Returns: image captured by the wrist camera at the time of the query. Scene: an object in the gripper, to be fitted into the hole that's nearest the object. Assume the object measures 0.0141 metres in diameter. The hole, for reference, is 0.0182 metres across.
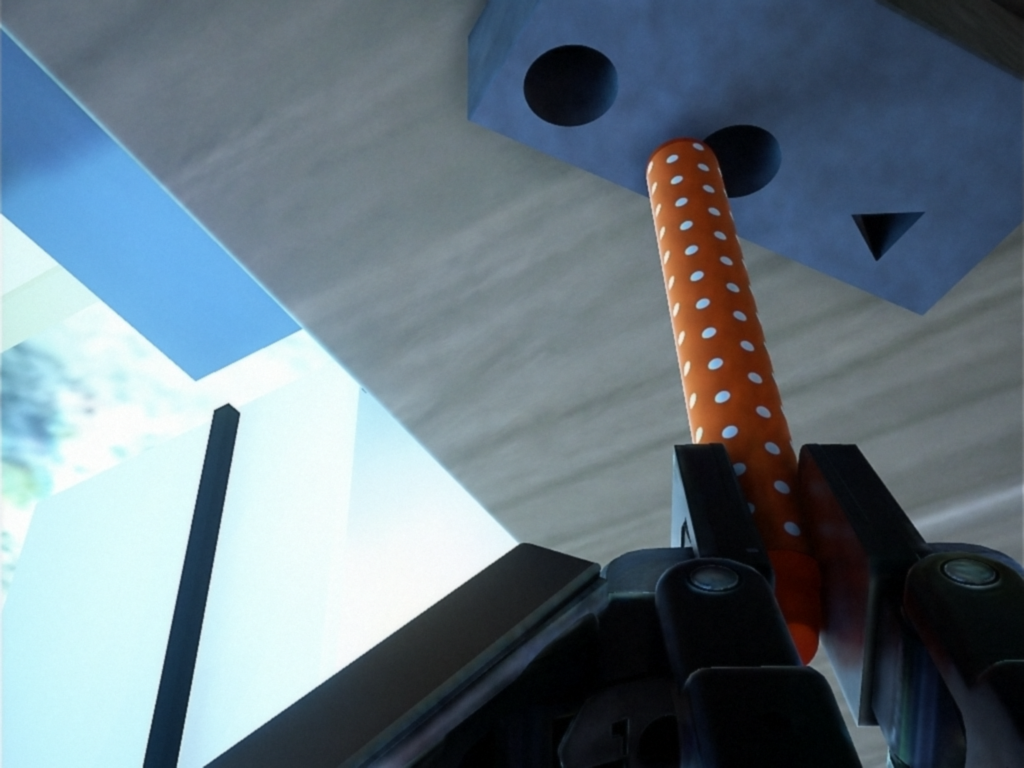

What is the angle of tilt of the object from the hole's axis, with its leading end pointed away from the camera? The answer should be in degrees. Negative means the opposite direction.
+6
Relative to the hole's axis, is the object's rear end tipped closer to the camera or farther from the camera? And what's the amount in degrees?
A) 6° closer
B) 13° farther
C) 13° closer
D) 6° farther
A
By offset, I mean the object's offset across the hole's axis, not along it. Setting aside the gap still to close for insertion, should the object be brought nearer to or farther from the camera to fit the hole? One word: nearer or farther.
farther
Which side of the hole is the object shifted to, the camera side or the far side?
The camera side, 7.0 mm.
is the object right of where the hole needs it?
no
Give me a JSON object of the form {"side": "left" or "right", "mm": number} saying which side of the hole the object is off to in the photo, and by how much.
{"side": "left", "mm": 10.8}
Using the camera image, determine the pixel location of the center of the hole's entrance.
x=736, y=162
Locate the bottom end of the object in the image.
x=681, y=167
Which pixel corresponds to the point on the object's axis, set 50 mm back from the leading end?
x=715, y=322
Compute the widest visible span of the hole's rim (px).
92 px
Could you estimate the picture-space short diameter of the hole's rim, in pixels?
71 px
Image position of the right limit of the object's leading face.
x=716, y=158
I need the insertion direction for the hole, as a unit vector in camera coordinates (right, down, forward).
[-0.02, -0.73, 0.68]
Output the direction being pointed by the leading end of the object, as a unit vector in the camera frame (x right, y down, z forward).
[-0.01, -0.65, 0.76]
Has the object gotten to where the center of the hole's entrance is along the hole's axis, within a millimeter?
No
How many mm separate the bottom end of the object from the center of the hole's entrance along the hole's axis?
6.4 mm
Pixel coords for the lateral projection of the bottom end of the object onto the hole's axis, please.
x=740, y=181
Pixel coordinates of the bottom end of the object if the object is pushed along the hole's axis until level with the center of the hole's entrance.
x=677, y=147
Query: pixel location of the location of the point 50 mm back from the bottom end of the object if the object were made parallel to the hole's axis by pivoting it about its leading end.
x=714, y=347
